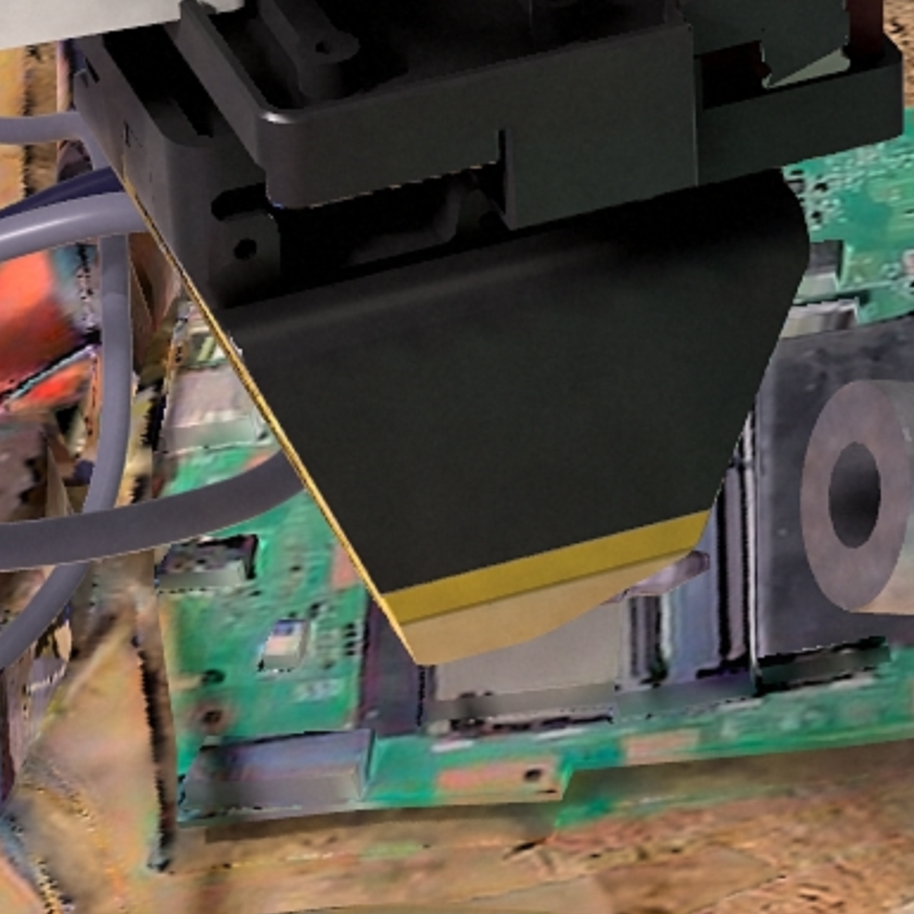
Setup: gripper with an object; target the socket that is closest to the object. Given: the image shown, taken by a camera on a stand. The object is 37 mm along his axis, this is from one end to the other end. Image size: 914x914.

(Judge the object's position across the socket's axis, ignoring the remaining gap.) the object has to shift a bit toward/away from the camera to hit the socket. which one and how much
toward, 5 mm

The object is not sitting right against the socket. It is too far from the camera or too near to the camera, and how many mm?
Too far from the camera, by 5 mm.

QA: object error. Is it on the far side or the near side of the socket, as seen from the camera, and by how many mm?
Far side, 5 mm

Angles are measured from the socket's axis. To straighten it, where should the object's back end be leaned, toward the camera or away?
It should be leaned toward the camera.

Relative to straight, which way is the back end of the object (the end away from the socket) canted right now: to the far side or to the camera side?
Far side

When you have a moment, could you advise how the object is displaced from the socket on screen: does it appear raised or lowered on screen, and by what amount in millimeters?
Lowered, 8 mm

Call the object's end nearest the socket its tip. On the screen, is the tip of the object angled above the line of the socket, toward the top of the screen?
Yes
